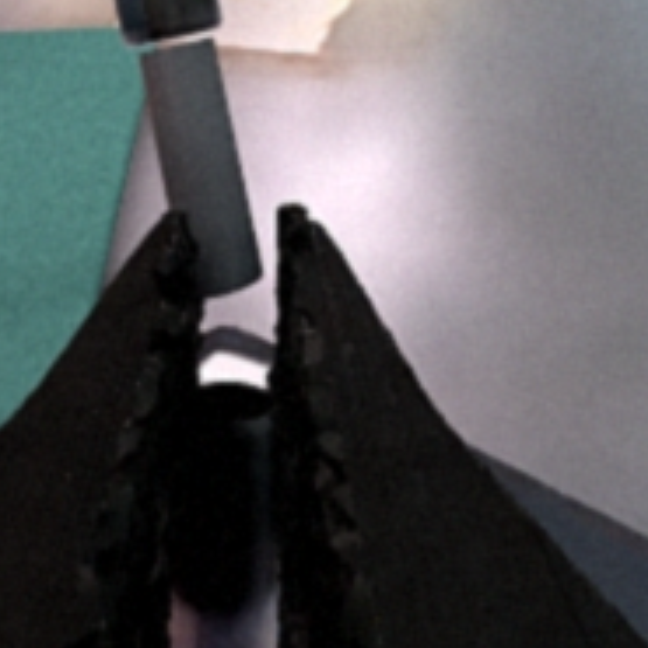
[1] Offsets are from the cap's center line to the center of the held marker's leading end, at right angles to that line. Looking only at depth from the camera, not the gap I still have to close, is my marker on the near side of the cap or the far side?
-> It's on the near side.
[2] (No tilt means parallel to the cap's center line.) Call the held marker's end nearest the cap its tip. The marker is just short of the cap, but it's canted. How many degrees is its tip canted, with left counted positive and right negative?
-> -15°
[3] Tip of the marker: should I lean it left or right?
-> Left.
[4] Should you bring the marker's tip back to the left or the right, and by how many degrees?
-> The left, 15°
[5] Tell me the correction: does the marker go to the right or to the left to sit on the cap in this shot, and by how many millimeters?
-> To the right, 0.9 millimeters
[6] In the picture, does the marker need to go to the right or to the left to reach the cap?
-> It needs to go to the right.
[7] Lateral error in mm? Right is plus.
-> -0.9 mm
